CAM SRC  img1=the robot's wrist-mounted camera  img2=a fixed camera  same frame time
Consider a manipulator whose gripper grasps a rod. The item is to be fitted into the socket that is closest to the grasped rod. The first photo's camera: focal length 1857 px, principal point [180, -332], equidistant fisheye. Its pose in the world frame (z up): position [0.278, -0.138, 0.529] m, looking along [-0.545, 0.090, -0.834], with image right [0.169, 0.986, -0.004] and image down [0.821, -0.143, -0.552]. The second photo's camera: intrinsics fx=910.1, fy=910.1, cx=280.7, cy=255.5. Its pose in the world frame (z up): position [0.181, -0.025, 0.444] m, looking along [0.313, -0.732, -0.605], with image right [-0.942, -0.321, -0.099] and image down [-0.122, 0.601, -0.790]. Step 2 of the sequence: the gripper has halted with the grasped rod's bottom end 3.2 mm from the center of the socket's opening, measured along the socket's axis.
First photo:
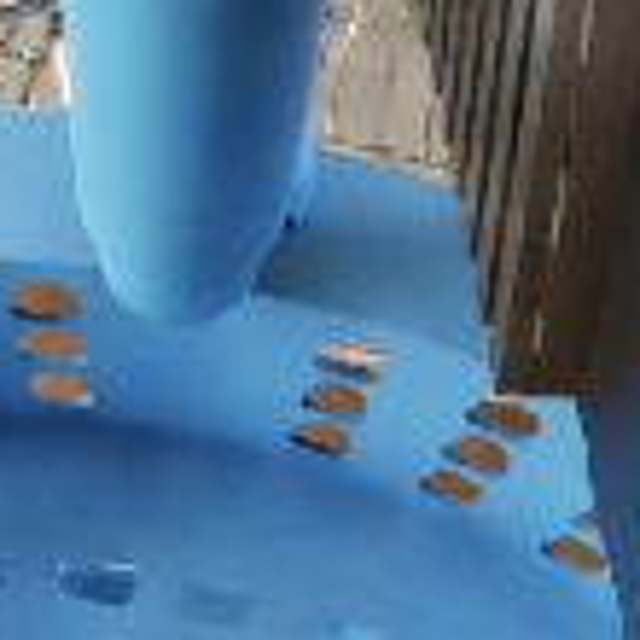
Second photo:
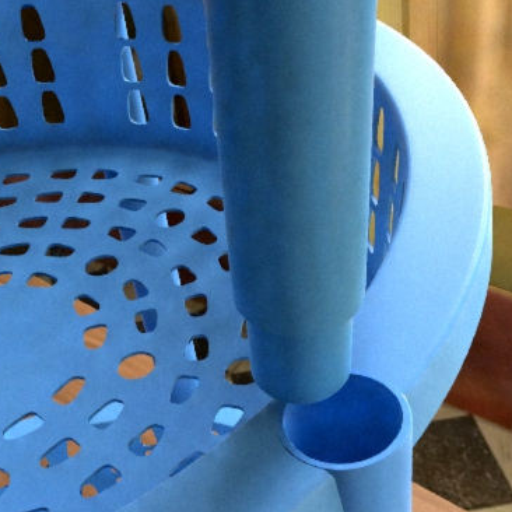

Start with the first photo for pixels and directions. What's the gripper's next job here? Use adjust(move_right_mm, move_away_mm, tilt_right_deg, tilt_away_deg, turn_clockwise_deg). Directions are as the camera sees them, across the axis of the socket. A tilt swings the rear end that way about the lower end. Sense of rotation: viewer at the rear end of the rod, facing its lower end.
adjust(4.5, 10.1, -1, -5, 0)
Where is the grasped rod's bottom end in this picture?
[180, 252]
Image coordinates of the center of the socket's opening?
[223, 174]
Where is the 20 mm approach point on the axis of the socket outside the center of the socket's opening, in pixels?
[227, 114]
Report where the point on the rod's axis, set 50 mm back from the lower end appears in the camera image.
[191, 45]
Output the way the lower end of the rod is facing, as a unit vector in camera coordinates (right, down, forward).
[-0.02, 0.62, 0.78]
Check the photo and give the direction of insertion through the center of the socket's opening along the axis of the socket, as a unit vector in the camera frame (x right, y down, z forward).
[0.00, 0.55, 0.83]
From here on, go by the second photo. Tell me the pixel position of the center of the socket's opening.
[342, 416]
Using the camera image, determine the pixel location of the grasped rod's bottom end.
[300, 367]
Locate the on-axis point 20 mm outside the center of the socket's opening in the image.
[334, 327]
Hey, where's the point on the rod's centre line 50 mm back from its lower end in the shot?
[293, 119]
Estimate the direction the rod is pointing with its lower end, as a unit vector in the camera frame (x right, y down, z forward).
[0.03, 0.75, 0.66]
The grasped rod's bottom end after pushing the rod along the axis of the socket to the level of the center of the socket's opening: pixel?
[302, 380]
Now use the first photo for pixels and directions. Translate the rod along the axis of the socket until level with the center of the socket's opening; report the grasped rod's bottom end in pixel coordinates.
[180, 260]
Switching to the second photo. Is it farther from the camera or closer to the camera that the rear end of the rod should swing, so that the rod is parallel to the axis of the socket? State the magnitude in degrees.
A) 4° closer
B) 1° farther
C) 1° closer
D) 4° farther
D
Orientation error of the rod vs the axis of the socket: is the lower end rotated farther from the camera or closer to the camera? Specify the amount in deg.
farther, 4°
